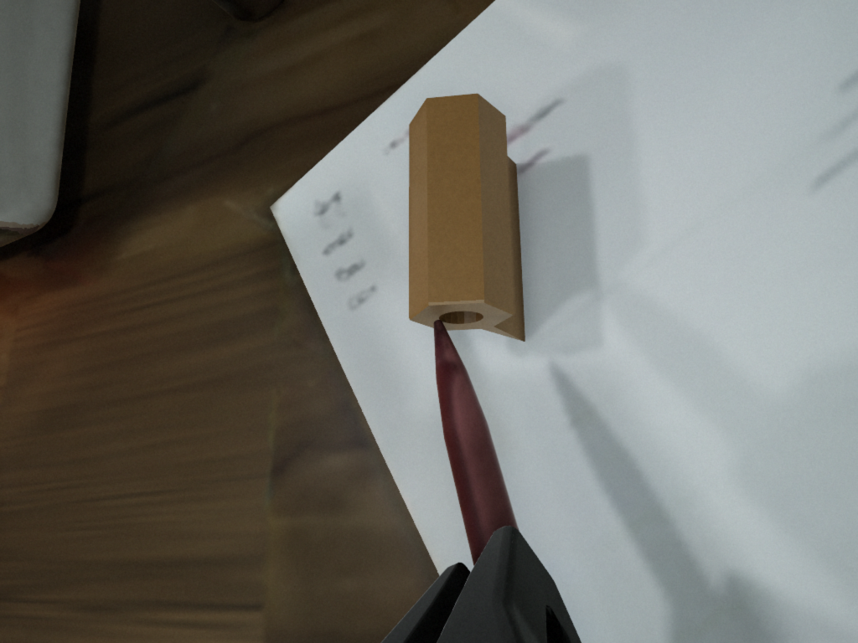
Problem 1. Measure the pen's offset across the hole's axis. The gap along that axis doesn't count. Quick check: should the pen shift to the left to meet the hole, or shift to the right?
It should shift to the right.

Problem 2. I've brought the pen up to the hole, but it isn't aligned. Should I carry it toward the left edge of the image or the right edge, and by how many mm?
The right edge, 5.4 mm

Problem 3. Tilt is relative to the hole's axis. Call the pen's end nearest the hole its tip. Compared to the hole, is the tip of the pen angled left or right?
Left.

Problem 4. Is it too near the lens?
Yes

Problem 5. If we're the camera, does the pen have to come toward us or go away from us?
away from us

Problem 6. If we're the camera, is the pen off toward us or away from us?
toward us

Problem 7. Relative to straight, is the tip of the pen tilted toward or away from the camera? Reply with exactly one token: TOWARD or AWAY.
AWAY
